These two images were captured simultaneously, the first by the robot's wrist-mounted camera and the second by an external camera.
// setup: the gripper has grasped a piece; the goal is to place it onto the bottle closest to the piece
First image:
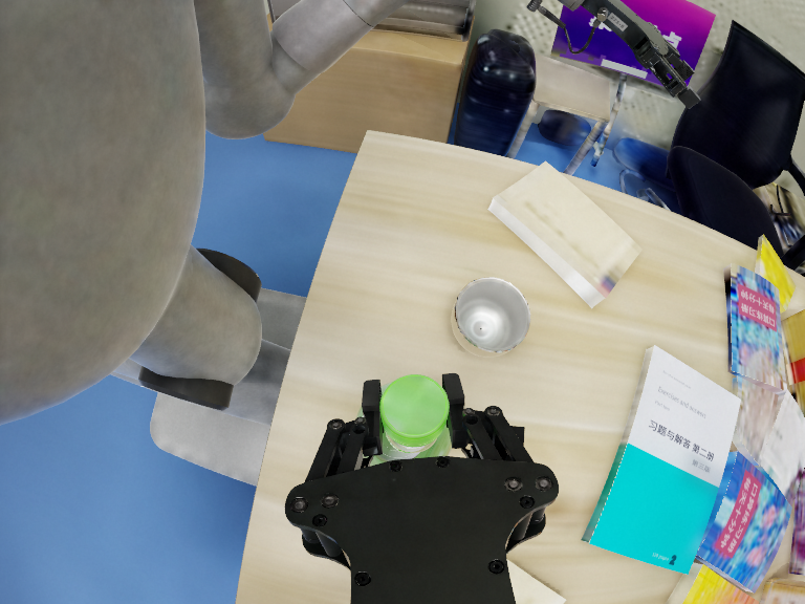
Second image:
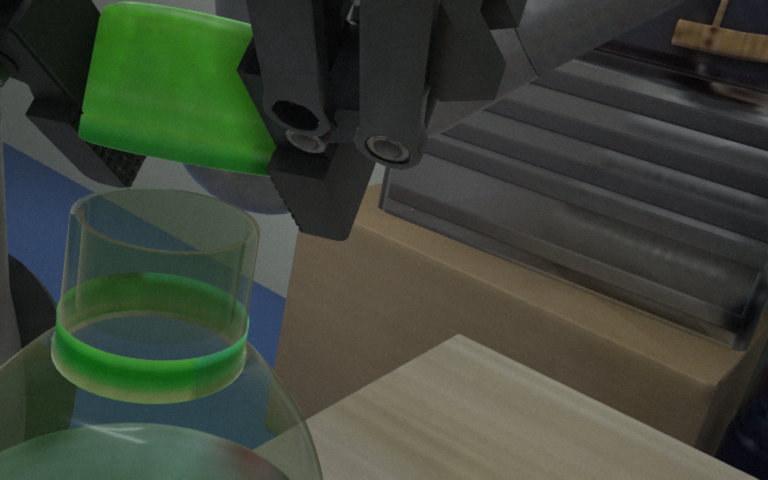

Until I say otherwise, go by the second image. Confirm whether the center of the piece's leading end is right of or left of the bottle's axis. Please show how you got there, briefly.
Leading end at [193, 157], bottle at [168, 218]
Gap along the axis ≈ 7.6 mm
Pushed straight on, it lands at [187, 209]
Its miss has a component of 17.9 px right
Scale that way ≈ 7.48 px/mm
Offset = 17.9 / 7.48 = 2.4 mm
So: Right
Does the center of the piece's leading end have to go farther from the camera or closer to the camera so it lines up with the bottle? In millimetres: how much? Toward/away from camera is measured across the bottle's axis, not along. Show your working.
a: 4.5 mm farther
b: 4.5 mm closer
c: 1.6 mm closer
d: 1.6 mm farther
Leading end at [193, 157], bottle at [168, 218]
Gap along the axis ≈ 7.6 mm
Pushed straight on, it lands at [187, 209]
Its miss has a component of 11.5 px farther from the camera
Scale that way ≈ 2.57 px/mm
Offset = 11.5 / 2.57 = 4.5 mm
So: b
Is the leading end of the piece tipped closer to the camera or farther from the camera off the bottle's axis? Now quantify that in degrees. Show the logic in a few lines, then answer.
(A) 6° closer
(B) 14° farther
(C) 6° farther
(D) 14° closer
If it were straight, the piece would be seen about 73° from end-on
It's seen about 87° from end-on
Its back end leans 87 - 73 = 14° farther from the camera, so its leading end points closer to the camera
So: D
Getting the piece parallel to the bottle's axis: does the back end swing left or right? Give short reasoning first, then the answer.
Leading end at [193, 157]
10 mm back along its center line: [205, 85]
If it were straight, that would be at [202, 86]
The difference has a component of 3.6 px right
At about 7.65 px/mm, that's 3.6 / 7.65 = 0.5 mm
Its back end leans asin(0.5 / 10) = 3° that way, so its leading end points left
So: Left
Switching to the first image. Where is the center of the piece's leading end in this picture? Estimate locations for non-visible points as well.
[414, 416]
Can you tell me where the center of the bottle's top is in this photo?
[414, 427]
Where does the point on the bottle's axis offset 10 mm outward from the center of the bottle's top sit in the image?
[416, 426]
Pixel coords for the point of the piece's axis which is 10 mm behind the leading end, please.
[413, 409]
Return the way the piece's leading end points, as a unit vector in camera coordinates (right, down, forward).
[0.05, 0.56, 0.83]
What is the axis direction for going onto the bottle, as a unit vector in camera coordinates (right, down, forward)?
[-0.05, 0.37, 0.93]
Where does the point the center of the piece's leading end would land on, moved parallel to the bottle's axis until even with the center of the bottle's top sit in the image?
[412, 417]
